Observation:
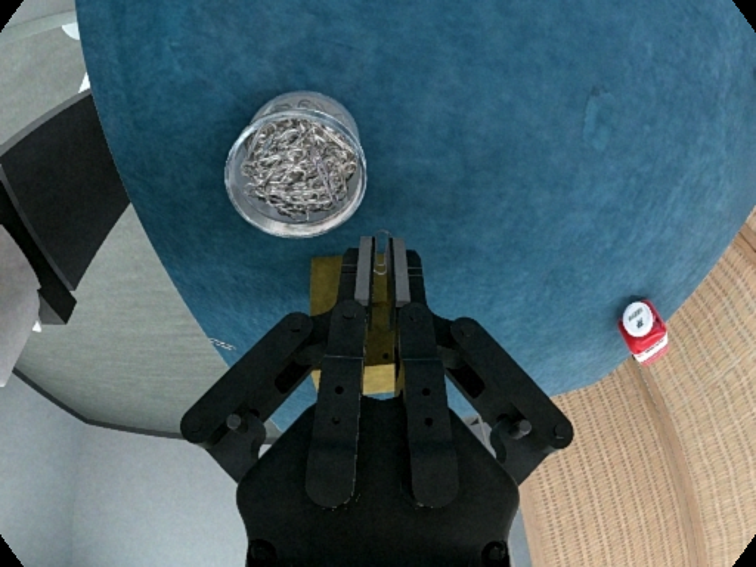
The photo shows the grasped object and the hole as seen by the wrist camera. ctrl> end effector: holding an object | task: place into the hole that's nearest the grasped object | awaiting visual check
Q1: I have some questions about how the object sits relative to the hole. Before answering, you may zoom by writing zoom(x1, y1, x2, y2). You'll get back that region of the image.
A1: zoom(290, 200, 440, 350)
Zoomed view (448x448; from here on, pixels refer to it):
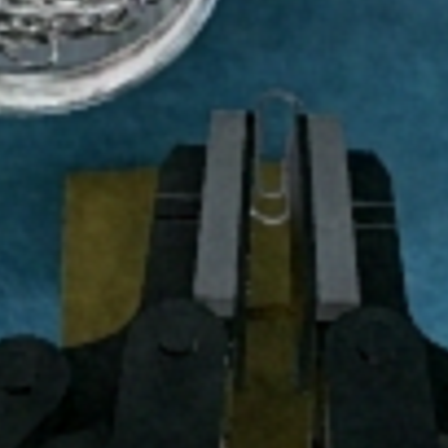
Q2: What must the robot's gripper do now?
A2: Roll the object 16° counterclockwise, as seen from its back end. Then push it straight in.
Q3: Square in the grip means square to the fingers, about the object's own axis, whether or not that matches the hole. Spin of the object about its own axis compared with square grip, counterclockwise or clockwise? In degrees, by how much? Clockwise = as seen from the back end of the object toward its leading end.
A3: Hard to tell from this view: somewhere between 19° clockwise and 14° counterclockwise. A closer look or another angle would help.
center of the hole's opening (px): [262, 312]
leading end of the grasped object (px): [268, 221]
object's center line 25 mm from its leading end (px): [275, 110]
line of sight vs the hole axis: 38°
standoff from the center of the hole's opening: 25 mm
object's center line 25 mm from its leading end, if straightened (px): [276, 107]
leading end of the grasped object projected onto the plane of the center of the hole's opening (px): [262, 311]
